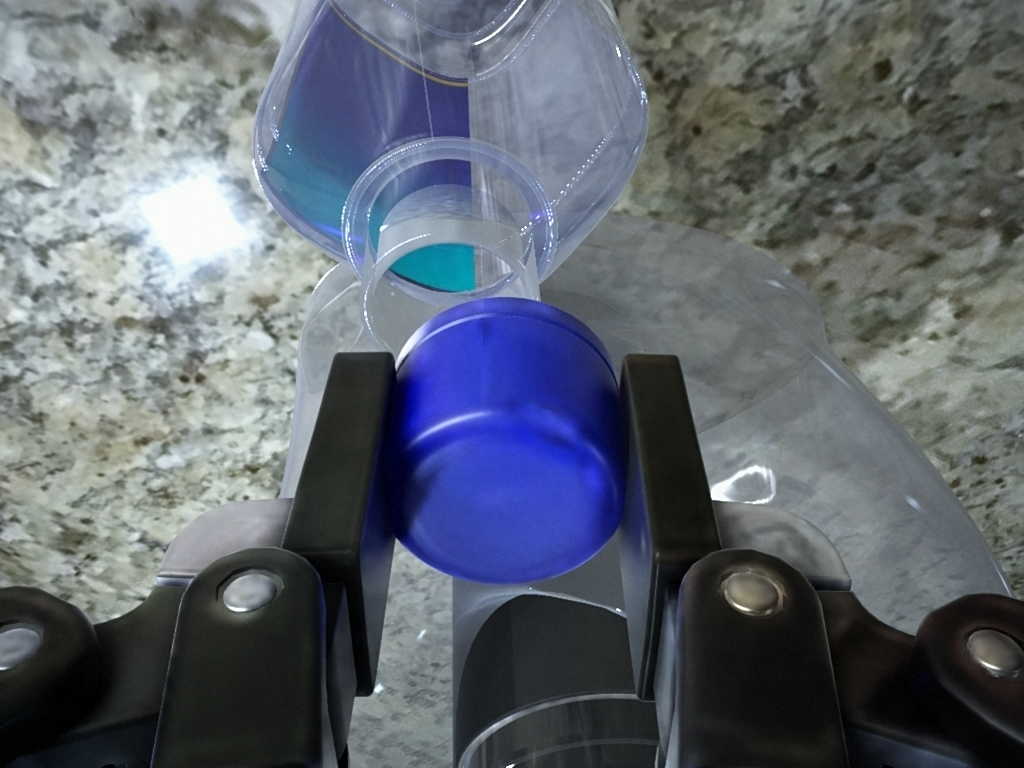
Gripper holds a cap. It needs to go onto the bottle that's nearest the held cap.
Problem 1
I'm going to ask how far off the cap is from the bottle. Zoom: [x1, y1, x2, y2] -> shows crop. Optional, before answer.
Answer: [290, 110, 830, 650]
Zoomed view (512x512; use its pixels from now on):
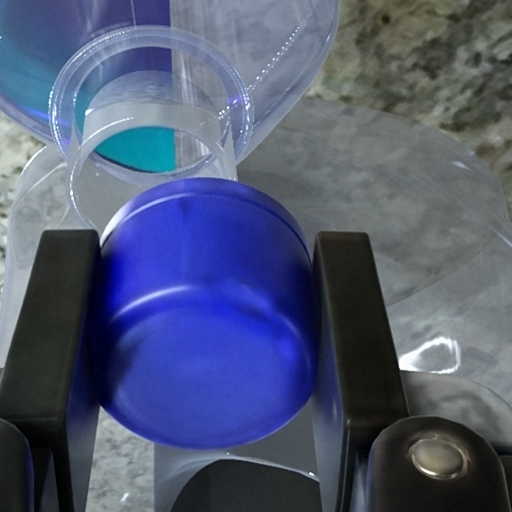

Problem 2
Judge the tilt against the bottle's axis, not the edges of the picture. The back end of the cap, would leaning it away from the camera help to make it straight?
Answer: Yes

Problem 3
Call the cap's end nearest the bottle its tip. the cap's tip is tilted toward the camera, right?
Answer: no

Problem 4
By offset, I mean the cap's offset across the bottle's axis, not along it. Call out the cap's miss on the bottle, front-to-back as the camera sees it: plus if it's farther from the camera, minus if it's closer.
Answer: +7 mm

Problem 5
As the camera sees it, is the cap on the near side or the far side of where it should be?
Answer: the far side

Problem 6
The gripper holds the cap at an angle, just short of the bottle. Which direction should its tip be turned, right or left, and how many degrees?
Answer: Left, 2.9 degrees

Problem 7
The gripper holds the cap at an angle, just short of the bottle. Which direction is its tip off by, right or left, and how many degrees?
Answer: Right, 2.9 degrees

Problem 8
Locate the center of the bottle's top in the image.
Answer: [152, 189]

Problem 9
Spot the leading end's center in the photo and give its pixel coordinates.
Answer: [203, 267]

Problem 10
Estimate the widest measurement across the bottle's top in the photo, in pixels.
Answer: 173

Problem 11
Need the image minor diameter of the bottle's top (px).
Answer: 140

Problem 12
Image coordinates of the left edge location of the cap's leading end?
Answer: [97, 268]

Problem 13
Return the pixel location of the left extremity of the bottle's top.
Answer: [64, 192]

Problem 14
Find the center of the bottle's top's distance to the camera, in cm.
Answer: 13.7 cm

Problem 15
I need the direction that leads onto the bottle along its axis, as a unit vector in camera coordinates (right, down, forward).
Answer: [-0.05, -0.65, 0.76]

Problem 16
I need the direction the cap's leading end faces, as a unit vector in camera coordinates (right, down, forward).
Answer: [0.00, -0.59, 0.81]

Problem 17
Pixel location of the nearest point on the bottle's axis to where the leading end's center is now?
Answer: [152, 229]

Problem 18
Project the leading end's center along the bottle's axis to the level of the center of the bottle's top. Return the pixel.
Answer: [201, 226]
